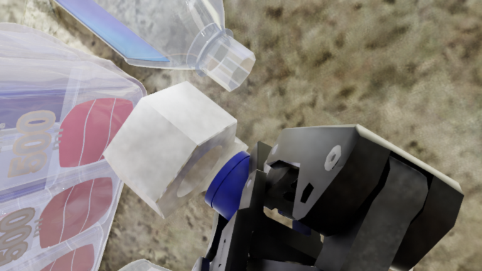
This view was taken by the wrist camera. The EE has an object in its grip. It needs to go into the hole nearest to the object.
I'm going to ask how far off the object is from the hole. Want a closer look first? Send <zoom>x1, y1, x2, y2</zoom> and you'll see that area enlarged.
<zoom>160, 100, 280, 220</zoom>
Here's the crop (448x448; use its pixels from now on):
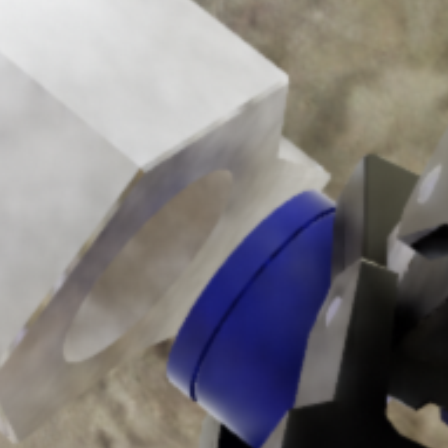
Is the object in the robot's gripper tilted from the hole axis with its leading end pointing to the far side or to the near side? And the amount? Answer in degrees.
5° to the far side
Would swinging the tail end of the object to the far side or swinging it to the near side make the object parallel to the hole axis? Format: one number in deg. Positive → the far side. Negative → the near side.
+5
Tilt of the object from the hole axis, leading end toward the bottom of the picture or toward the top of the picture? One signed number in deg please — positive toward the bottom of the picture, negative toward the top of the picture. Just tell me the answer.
+2
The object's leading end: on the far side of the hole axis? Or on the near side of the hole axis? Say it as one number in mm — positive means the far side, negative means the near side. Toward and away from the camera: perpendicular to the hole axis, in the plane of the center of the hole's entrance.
-4.2
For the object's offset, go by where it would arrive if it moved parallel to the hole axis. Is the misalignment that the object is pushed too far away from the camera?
No
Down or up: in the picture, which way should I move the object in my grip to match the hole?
down
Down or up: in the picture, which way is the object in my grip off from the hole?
up
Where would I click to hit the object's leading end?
(248, 287)
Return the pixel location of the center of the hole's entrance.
(151, 266)
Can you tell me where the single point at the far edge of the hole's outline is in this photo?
(174, 283)
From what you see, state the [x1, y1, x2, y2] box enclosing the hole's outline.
[63, 169, 232, 362]
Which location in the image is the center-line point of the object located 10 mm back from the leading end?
(307, 333)
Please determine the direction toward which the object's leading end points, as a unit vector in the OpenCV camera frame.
[-0.77, -0.56, 0.30]
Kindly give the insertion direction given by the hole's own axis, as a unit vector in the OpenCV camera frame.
[-0.76, -0.61, 0.23]
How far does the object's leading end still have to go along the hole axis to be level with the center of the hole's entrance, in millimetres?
13.0 mm
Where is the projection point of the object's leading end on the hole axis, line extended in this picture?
(222, 327)
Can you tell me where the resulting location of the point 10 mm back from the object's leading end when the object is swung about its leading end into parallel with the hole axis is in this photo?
(306, 336)
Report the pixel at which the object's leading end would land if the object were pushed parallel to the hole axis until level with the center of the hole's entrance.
(175, 226)
